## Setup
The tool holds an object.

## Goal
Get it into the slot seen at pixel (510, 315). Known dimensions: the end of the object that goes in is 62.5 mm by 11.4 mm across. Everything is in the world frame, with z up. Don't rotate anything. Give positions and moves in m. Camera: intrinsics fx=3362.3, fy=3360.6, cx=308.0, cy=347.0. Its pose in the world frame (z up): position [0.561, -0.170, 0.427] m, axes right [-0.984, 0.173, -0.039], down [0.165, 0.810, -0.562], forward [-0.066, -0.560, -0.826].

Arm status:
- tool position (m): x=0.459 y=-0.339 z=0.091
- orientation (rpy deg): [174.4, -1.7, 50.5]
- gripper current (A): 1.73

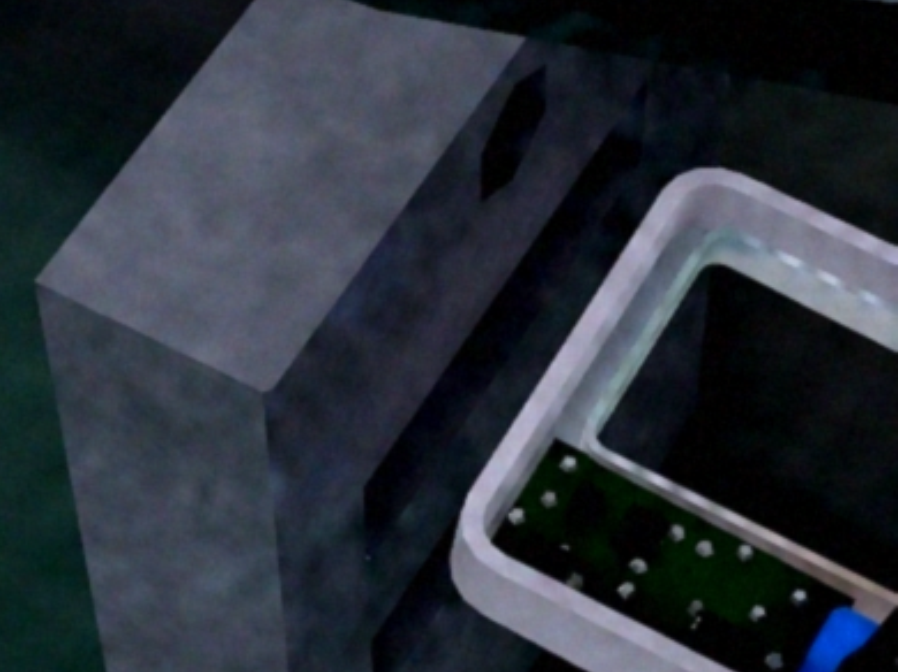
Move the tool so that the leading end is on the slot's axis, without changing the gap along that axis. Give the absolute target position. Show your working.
Now at x=0.459 y=-0.339 z=0.091
Move by x=-0.006 y=-0.007 z=-0.011
x: 0.459 - 0.006 = 0.453
y: -0.339 - 0.007 = -0.346
z: 0.091 - 0.011 = 0.080
=> x=0.453 y=-0.346 z=0.080

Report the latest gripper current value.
1.73 A
